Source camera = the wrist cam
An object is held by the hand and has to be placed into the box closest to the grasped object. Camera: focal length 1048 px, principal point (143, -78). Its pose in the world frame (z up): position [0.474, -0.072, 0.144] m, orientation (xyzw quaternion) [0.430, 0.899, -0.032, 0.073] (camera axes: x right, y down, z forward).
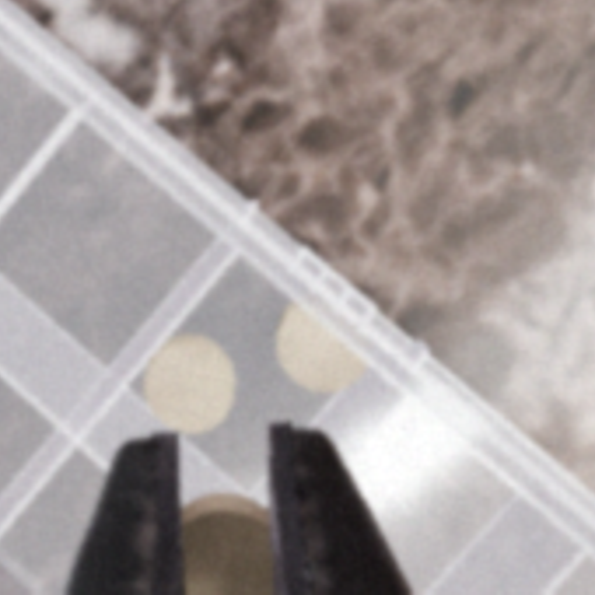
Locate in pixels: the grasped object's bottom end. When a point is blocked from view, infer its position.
(224, 546)
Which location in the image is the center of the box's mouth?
(238, 418)
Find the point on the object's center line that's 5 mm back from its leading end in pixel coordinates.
(226, 581)
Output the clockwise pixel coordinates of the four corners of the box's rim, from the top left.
(238, 253), (403, 395), (238, 583), (80, 440)
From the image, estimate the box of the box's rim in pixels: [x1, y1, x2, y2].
[80, 253, 403, 583]
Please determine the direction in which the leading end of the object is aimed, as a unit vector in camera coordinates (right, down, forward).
[0.05, -0.04, 1.00]
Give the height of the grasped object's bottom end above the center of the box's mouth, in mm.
25.2
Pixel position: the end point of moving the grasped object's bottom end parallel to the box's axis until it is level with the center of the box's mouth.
(242, 418)
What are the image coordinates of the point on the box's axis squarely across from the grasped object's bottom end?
(219, 545)
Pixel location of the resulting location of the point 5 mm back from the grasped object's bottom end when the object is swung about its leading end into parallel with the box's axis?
(219, 579)
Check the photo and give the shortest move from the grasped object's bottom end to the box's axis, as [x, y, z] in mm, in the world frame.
[0.3, -0.3, 0.0]
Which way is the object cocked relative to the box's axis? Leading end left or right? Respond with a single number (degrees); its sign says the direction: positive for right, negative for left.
-7
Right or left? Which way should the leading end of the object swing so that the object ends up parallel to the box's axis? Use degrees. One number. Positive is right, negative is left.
7
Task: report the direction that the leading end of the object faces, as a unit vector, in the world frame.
[0.04, -0.11, -0.99]
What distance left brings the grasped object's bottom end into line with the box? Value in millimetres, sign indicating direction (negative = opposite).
0.5
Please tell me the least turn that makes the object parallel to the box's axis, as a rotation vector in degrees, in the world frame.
[6, 2, 0]
